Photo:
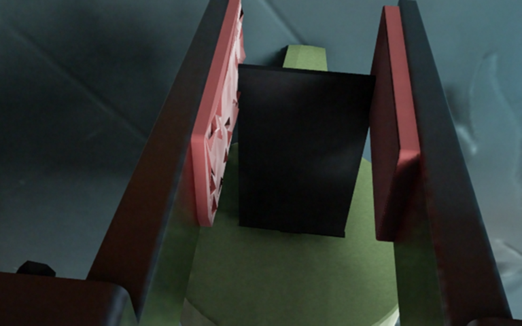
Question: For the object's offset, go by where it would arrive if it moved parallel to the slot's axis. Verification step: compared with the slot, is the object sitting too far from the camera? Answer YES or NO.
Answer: NO
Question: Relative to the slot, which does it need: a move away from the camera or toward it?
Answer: away
